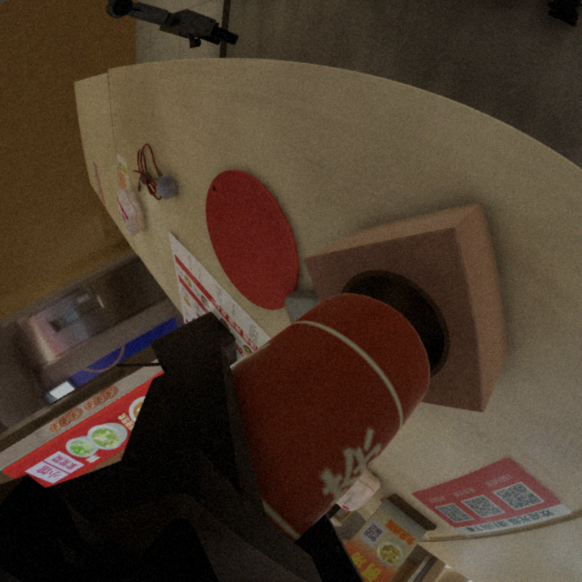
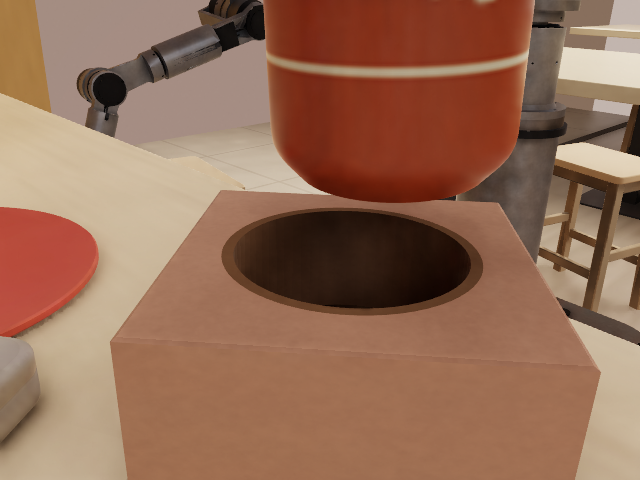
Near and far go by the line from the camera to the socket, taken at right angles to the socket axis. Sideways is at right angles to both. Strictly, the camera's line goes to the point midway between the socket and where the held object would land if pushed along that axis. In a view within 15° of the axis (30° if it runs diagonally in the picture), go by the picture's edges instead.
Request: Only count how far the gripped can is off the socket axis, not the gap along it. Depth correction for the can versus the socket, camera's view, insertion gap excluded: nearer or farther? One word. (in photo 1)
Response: farther
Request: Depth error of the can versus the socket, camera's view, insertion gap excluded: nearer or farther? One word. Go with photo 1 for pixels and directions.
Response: nearer
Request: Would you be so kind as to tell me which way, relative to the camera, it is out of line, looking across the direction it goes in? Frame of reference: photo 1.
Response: Toward the camera
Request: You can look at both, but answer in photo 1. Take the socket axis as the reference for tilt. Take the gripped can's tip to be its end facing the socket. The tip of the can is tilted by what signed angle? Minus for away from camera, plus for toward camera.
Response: +4°
